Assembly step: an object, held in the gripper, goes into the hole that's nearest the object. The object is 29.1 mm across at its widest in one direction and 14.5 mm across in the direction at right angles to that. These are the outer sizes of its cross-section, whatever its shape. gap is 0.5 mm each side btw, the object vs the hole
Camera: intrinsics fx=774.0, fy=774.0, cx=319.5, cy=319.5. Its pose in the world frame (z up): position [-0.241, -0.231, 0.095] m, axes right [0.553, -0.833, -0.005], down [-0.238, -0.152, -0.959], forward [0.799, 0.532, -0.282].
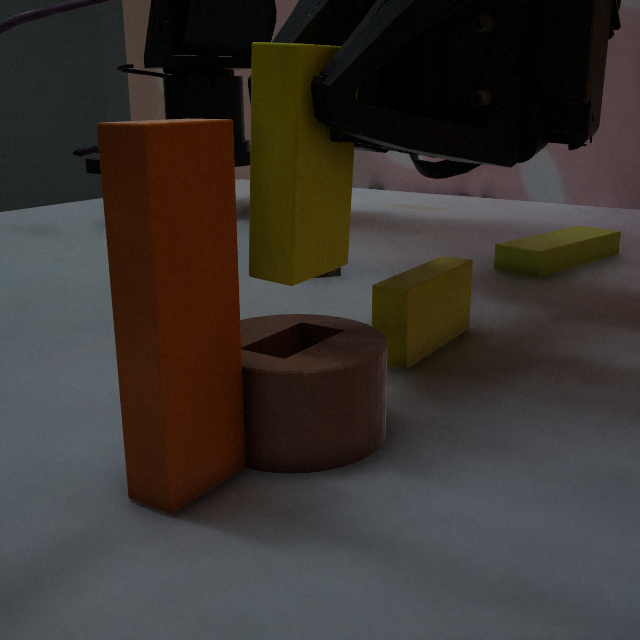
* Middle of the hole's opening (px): (293, 339)
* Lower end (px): (300, 270)
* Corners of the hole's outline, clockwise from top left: (238, 348), (301, 322), (345, 330), (284, 358)
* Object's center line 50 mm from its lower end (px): (306, 83)
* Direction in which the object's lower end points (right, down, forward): [-0.04, 0.94, 0.32]
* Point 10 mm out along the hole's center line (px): (293, 305)
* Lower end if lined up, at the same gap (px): (292, 272)
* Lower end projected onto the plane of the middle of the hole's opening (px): (300, 337)
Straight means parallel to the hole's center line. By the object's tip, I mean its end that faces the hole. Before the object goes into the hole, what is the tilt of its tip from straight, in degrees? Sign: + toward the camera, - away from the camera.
-3°
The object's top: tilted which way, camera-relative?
Toward the camera.
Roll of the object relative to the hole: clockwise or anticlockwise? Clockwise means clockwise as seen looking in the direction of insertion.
Anticlockwise
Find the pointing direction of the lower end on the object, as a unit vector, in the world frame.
[0.01, 0.06, -1.00]
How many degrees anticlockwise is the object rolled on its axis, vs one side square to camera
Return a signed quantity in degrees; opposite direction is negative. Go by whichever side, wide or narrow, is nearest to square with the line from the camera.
-33
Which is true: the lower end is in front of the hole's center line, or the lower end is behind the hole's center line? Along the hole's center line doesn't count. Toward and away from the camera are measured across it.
Behind
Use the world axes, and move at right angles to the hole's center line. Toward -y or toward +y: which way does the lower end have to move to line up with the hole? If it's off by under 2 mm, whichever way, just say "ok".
ok
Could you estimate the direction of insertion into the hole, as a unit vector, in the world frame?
[0.00, 0.00, -1.00]
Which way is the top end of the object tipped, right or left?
It's tipped right.
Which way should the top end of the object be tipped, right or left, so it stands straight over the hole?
It should be tipped left.
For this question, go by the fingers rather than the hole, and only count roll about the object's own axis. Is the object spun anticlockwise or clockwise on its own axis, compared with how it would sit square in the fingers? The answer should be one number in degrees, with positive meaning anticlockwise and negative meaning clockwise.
1
